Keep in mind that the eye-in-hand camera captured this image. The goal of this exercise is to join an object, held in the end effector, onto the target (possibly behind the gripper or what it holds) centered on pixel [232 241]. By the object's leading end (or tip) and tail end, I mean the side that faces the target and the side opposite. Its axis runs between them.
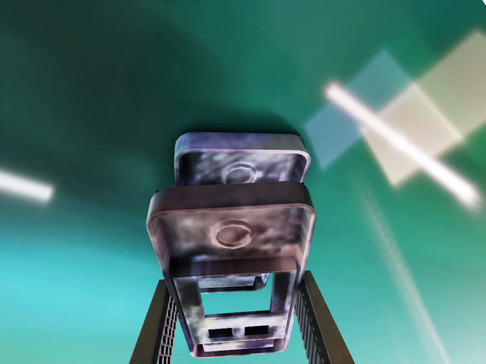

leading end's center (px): (235, 280)
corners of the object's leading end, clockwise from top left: (148, 186), (310, 177), (283, 331), (193, 338)
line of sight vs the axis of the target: 58.0°
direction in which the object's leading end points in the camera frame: [-0.07, -0.68, 0.73]
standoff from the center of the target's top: 23.4 mm
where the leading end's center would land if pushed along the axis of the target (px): (231, 239)
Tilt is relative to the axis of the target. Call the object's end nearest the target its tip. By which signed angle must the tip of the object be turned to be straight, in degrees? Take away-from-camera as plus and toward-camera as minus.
-4.5°
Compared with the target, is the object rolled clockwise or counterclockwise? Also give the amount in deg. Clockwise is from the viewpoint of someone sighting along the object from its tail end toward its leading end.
counterclockwise, 6.9°
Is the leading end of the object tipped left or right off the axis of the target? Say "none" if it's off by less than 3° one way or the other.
none
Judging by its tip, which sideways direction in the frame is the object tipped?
Right
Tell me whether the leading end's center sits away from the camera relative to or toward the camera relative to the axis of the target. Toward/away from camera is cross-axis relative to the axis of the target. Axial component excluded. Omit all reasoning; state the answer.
toward
